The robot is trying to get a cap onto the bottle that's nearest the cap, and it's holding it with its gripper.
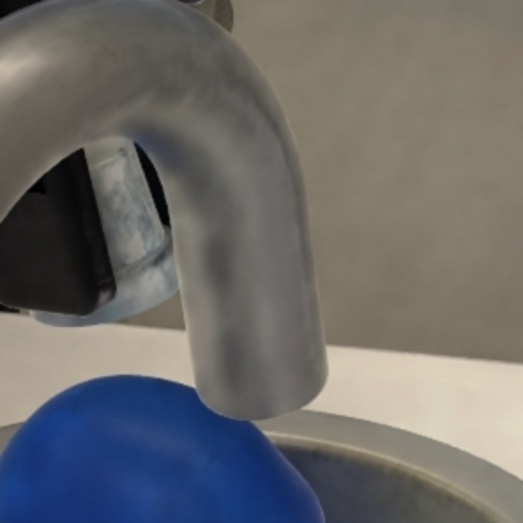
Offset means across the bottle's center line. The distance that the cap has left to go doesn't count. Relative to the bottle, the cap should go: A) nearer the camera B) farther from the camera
A

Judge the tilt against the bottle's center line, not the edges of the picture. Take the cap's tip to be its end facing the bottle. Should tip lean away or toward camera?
away

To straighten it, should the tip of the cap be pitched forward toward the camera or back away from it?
The tip should be pitched back away from the camera.

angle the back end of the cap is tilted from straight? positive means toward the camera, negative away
-9°

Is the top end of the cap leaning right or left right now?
Left

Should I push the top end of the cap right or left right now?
Right

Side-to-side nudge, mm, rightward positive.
1.5 mm
